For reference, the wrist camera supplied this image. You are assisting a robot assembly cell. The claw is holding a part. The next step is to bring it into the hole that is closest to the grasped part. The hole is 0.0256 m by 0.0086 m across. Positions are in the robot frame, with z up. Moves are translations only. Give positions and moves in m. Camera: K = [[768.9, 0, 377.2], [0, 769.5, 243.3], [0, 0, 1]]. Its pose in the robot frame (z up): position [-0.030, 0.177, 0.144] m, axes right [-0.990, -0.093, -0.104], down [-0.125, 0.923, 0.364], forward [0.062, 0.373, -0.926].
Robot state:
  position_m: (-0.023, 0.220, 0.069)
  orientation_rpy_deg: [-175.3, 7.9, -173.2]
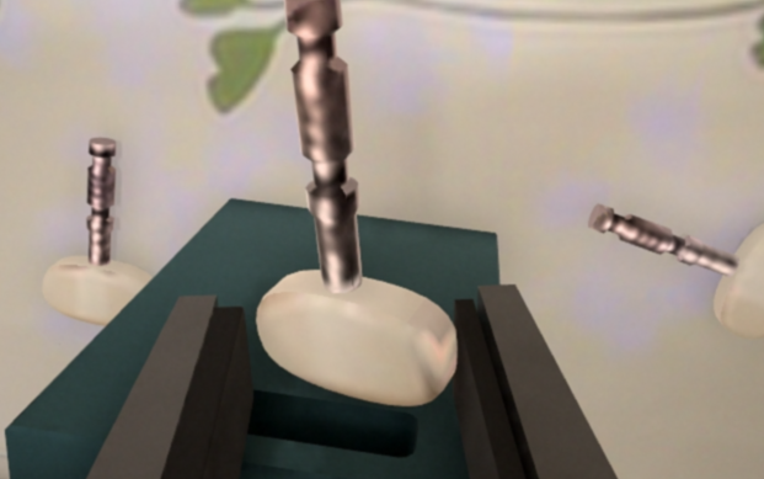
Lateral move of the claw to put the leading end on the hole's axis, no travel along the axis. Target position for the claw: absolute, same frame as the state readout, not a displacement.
(-0.017, 0.220, 0.073)

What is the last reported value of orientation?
[-175.3, 7.9, -173.2]
